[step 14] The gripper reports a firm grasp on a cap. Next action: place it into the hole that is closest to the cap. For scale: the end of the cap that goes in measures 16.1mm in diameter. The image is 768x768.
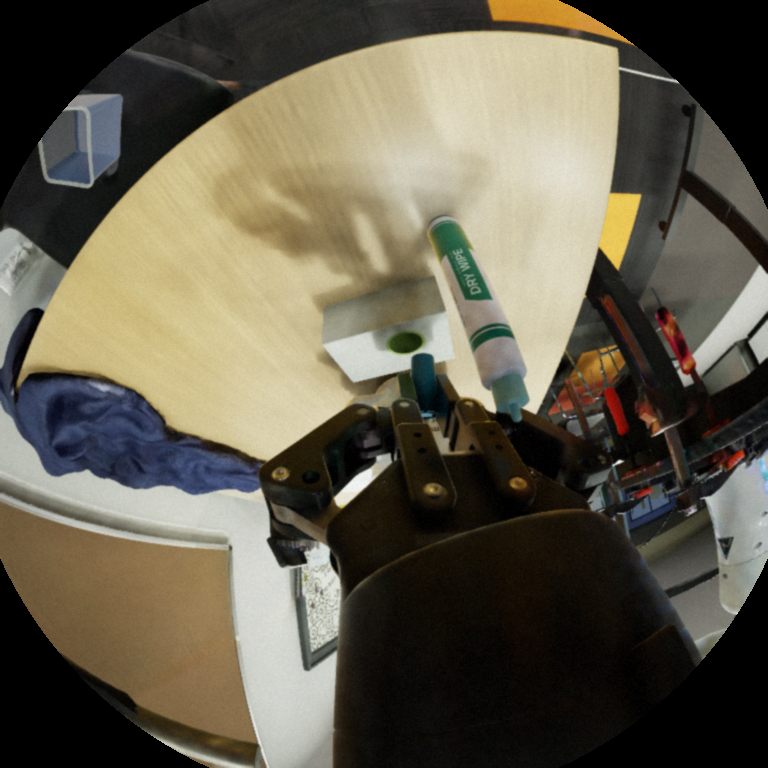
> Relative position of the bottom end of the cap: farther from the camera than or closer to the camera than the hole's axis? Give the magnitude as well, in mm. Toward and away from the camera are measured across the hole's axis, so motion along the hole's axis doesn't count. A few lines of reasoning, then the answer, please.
Leading end at (422, 357), hole at (405, 343)
Gap along the axis ≈ 11.1 mm
Pushed straight in, it lands at (419, 343)
Its miss has a component of 2.0 px farther from the camera
Scale that way ≈ 0.97 px/mm
Offset = 2.0 / 0.97 = 2.1 mm
So: farther, 2.1 mm
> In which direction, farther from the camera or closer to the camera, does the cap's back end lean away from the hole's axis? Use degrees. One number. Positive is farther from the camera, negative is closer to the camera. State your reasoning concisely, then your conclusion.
If it were straight, the cap would be seen about 57° from end-on
It's seen about 64° from end-on
Its back end leans 64 - 57 = 7° farther from the camera, so its leading end points closer to the camera
So: 7
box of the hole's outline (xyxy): [388, 332, 422, 353]
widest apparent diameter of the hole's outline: 34 px
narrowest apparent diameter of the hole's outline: 20 px
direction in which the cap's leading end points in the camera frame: [0.02, -0.93, 0.36]
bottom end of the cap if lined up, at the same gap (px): (408, 358)
